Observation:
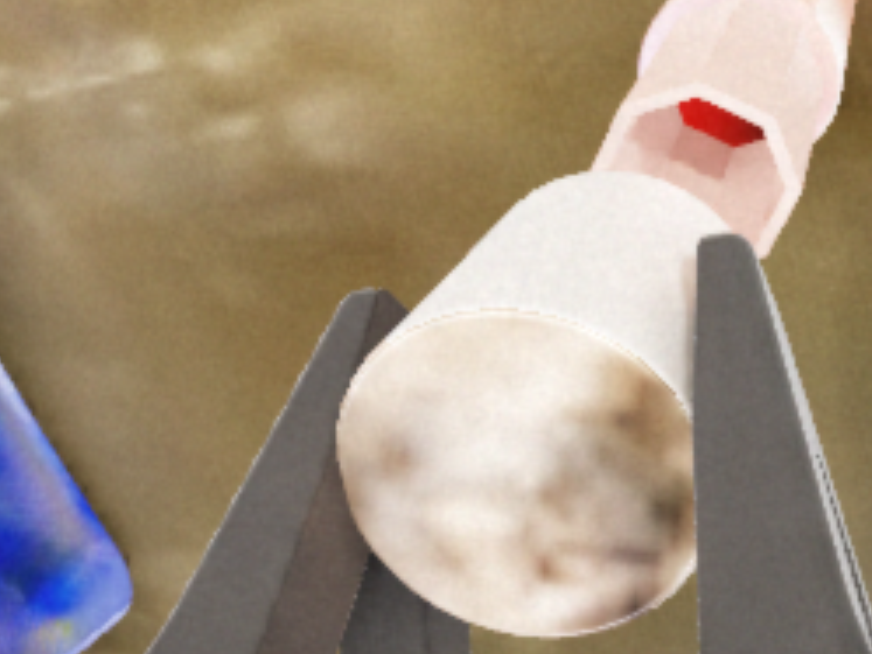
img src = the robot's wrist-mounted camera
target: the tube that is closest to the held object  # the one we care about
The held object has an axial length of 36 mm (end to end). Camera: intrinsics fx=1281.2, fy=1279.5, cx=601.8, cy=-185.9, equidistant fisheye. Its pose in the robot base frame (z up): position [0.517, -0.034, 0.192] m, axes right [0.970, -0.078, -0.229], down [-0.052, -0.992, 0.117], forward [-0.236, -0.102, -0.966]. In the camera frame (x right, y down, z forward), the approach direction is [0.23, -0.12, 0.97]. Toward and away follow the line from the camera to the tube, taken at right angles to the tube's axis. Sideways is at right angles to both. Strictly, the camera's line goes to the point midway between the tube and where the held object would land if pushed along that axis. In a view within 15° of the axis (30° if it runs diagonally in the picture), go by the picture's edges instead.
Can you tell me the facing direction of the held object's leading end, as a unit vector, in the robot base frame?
[-0.05, -0.14, -0.99]

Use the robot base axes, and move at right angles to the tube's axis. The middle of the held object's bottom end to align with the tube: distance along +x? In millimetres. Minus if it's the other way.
5.5

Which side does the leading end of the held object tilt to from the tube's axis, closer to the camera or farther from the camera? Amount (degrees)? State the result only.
farther, 8.2°

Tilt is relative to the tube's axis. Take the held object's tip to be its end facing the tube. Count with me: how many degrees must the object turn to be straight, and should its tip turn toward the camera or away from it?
8.2 degrees, toward the camera.

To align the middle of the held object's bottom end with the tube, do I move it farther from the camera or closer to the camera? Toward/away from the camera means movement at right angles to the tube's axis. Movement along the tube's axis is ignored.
closer

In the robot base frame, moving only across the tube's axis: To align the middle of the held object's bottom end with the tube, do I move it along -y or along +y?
+y

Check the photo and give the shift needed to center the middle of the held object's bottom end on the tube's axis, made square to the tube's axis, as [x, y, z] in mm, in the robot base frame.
[5.5, 7.0, 0.0]
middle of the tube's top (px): (694, 181)
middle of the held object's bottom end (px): (616, 303)
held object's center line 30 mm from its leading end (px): (538, 448)
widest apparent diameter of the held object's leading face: 284 px
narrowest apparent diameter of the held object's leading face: 256 px
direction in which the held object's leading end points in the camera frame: [0.19, 0.02, 0.98]
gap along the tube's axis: 12.9 mm
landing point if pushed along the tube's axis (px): (644, 244)
